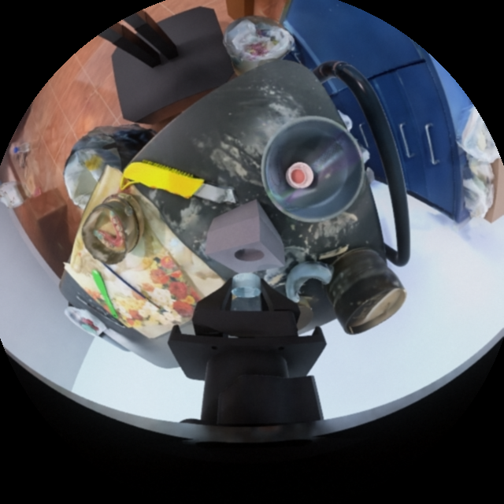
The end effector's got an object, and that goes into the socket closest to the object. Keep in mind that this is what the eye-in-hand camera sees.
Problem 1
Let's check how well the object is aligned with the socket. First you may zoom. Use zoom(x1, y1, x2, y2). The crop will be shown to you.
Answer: zoom(190, 210, 290, 310)
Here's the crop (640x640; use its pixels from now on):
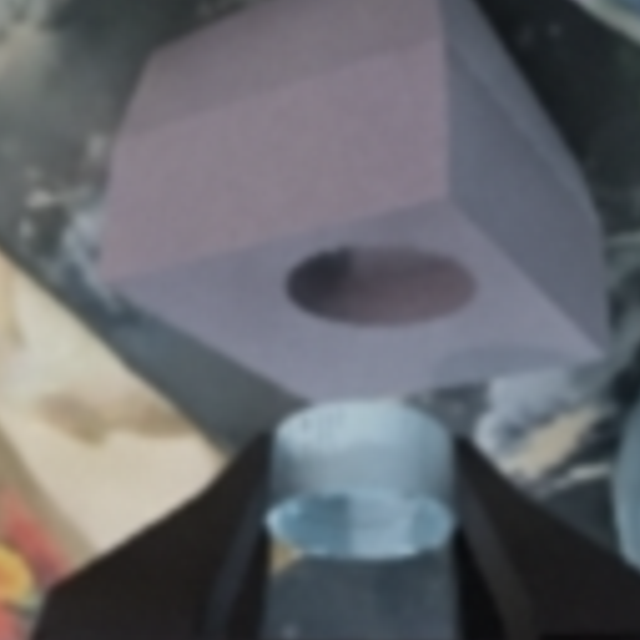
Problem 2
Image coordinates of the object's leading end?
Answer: (362, 439)
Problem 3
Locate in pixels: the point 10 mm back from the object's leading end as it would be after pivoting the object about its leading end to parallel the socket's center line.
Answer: (361, 495)
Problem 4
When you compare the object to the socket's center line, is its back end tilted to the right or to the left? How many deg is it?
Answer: 0°
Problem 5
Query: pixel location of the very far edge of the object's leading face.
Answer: (362, 475)
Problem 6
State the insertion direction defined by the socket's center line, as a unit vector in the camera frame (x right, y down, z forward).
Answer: [0.00, -0.90, 0.43]
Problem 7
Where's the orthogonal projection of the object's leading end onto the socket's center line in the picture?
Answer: (379, 429)
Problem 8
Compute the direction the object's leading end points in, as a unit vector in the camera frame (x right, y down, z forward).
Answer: [-0.01, -0.83, 0.56]
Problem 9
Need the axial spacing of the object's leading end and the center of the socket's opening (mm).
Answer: 25.6
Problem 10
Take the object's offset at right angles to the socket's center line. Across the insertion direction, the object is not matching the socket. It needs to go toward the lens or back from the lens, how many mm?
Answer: Toward the lens, 5.7 mm.
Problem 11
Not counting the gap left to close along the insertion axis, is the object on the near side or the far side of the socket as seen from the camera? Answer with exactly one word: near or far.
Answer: far
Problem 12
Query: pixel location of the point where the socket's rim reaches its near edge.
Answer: (381, 245)
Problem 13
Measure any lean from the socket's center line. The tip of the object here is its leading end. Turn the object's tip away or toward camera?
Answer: toward
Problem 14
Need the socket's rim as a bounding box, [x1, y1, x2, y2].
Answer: [285, 245, 477, 326]
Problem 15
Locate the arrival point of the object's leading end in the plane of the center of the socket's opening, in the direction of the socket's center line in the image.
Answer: (364, 302)
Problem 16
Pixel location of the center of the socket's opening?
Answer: (380, 289)
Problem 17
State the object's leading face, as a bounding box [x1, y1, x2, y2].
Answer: [274, 398, 449, 474]
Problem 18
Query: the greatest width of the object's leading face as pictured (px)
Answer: 175
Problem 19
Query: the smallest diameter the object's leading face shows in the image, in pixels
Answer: 77
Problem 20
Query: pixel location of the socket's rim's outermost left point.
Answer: (283, 287)
